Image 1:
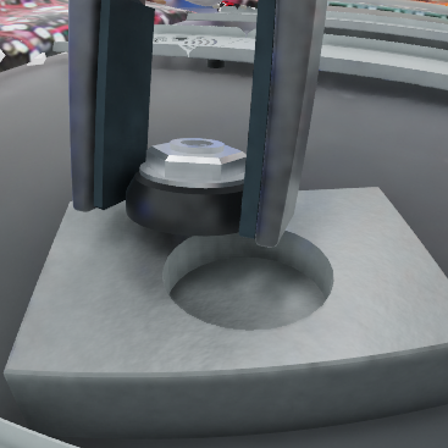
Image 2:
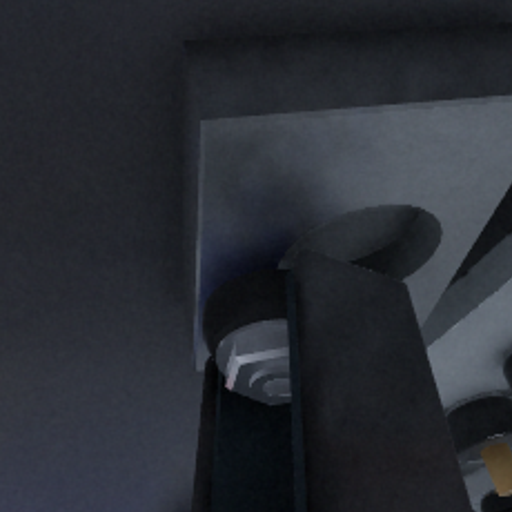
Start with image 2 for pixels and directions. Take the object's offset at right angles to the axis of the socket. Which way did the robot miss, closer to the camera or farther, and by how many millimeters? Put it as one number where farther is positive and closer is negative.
+4.3 mm
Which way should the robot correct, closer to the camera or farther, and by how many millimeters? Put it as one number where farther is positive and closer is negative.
-4.3 mm
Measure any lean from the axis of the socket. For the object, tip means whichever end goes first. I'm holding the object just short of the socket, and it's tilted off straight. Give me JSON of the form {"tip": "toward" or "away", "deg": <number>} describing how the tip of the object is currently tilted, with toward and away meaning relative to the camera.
{"tip": "away", "deg": 8}
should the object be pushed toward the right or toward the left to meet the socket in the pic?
toward the right
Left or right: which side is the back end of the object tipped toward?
Left
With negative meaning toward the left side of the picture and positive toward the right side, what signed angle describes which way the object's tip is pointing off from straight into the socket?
+9°
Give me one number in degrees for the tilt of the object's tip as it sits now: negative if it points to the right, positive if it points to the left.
-9°
